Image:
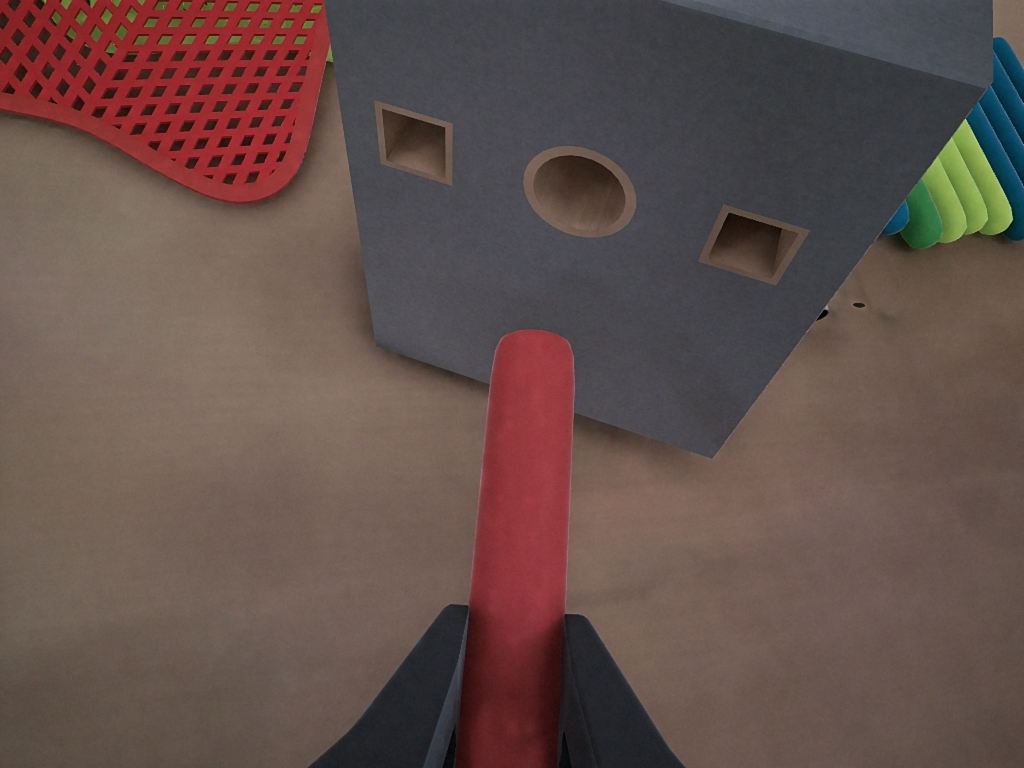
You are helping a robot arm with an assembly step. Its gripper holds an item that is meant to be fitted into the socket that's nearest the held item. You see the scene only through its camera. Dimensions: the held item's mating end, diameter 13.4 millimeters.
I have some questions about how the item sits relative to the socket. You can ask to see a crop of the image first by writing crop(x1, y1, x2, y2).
crop(150, 80, 760, 690)
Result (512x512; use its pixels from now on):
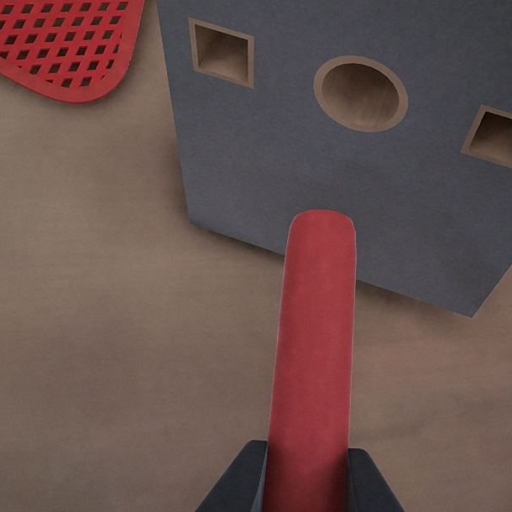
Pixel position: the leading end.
(323, 220)
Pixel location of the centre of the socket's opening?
(359, 96)
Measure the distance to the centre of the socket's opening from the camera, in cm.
13.1 cm
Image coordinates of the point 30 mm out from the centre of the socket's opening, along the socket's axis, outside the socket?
(313, 209)
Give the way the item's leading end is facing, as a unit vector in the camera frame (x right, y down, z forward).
[0.07, -0.94, 0.34]
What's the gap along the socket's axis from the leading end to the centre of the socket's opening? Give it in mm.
28 mm
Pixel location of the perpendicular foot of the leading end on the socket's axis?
(317, 199)
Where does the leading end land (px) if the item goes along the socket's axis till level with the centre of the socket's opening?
(363, 118)
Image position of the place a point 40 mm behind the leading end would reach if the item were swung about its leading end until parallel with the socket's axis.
(244, 418)
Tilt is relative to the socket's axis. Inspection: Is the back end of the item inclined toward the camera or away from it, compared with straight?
The back end is inclined 9° away from the camera.
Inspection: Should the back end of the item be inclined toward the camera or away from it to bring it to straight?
The back end should be inclined 9° toward the camera.
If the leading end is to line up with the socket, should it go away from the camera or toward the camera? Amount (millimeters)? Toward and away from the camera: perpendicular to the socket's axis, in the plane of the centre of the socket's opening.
Toward, 6 mm
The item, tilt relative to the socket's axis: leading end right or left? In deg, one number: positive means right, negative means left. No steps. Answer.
-16
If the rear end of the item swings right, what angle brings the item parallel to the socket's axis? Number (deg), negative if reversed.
-16
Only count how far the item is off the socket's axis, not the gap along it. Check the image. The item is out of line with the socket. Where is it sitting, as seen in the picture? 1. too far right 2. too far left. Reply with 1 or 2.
1
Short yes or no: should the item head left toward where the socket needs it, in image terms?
Yes
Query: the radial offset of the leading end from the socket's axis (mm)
6 mm
